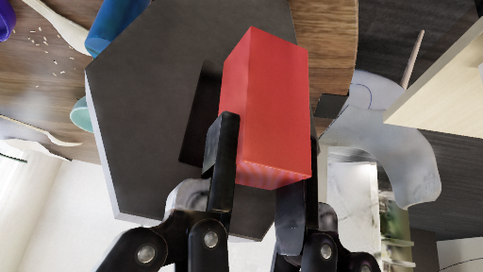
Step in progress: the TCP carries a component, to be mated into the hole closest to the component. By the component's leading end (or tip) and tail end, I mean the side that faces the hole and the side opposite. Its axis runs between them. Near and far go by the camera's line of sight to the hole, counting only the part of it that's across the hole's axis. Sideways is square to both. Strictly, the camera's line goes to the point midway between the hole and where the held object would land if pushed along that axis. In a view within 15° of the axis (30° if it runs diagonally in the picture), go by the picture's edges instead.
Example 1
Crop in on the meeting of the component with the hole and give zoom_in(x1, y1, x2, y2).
zoom_in(70, 0, 330, 260)
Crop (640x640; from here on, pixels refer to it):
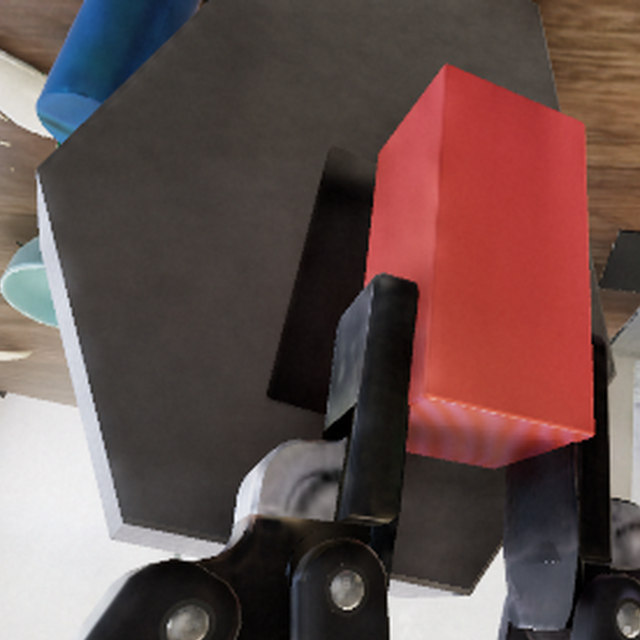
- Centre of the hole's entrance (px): (369, 285)
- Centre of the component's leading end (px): (433, 304)
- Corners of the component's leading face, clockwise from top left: (377, 153), (501, 197), (495, 470), (346, 442)
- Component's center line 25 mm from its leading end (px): (503, 248)
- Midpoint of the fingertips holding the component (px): (468, 326)
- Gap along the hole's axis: 19.6 mm
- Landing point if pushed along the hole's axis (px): (393, 336)
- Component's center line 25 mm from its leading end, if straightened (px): (500, 250)

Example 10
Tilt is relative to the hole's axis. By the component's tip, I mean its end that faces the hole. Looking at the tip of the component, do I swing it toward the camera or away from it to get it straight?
Away

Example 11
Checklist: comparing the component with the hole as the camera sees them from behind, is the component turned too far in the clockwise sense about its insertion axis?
No

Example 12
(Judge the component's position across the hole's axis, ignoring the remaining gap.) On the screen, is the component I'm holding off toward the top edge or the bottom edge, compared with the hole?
bottom

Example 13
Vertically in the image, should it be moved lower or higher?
Higher
